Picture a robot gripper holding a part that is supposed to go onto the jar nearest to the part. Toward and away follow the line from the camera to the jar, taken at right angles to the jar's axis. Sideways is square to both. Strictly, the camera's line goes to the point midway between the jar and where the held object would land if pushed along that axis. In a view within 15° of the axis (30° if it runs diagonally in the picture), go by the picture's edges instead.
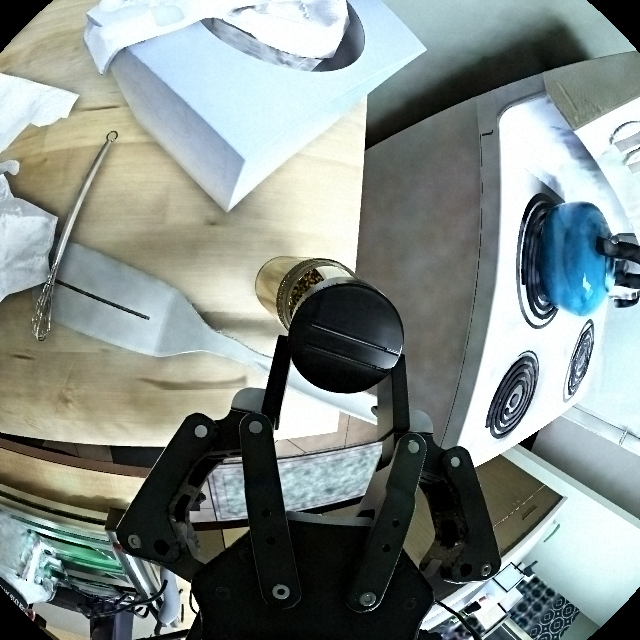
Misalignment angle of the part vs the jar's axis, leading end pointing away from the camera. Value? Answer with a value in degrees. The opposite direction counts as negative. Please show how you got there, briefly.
Leading end at (343, 328)
10 mm back along its center line: (345, 335)
If it were straight, that would be at (352, 333)
The difference has a component of 5.6 px towards the camera
At about 1.92 px/mm, that's 5.6 / 1.92 = 2.9 mm
Its tail end leans asin(2.9 / 10) = 17° that way, so its leading end points away from the camera
=> 17
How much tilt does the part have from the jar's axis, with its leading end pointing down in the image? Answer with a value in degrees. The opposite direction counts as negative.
-12
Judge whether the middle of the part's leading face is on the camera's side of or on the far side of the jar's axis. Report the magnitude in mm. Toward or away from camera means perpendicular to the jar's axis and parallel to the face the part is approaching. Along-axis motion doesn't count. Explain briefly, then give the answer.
Leading end at (343, 328), jar at (328, 305)
Gap along the axis ≈ 12.6 mm
Pushed straight on, it lands at (332, 322)
Its miss has a component of 11.5 px away from the camera
Scale that way ≈ 1.76 px/mm
Offset = 11.5 / 1.76 = 6.5 mm
=> 6.5 mm to the far side
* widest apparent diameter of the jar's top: 87 px
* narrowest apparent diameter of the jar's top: 79 px
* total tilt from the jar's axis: 21 degrees
